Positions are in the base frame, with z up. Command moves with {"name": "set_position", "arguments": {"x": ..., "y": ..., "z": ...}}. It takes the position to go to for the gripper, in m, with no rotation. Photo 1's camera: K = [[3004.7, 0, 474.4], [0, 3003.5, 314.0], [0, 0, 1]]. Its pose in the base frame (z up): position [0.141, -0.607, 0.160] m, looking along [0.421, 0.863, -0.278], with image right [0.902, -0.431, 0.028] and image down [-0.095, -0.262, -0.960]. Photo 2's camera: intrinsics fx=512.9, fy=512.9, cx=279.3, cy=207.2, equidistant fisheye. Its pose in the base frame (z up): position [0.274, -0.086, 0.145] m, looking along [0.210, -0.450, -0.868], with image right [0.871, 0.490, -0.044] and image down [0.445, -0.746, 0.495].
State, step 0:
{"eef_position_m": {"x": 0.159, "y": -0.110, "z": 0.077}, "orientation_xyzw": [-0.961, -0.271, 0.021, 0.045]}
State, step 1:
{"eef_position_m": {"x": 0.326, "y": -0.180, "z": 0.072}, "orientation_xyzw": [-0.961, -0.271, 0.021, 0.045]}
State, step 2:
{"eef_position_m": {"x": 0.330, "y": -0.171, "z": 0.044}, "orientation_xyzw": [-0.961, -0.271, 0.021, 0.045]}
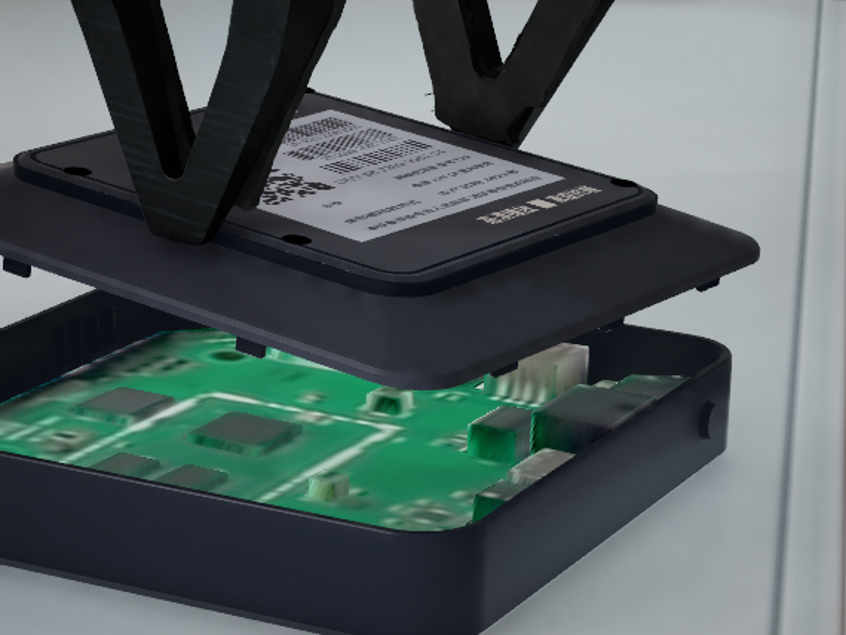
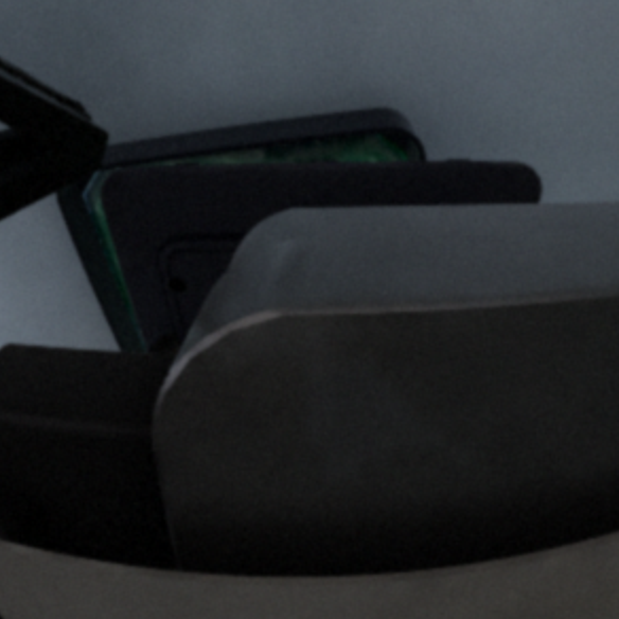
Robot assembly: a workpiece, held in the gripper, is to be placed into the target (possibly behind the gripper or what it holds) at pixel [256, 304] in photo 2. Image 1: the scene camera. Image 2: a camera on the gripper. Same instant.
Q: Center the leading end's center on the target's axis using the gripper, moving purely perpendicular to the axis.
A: {"name": "set_position", "arguments": {"x": 0.316, "y": -0.188, "z": 0.044}}
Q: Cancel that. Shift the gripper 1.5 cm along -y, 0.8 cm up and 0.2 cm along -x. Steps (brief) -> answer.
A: Now at {"x": 0.330, "y": -0.171, "z": 0.044}
Move by {"x": -0.002, "y": -0.015, "z": 0.008}
x: 0.330 - 0.002 = 0.328
y: -0.171 - 0.015 = -0.186
z: 0.044 + 0.008 = 0.052
Answer: {"name": "set_position", "arguments": {"x": 0.328, "y": -0.186, "z": 0.052}}
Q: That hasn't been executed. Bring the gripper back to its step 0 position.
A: {"name": "set_position", "arguments": {"x": 0.159, "y": -0.110, "z": 0.077}}
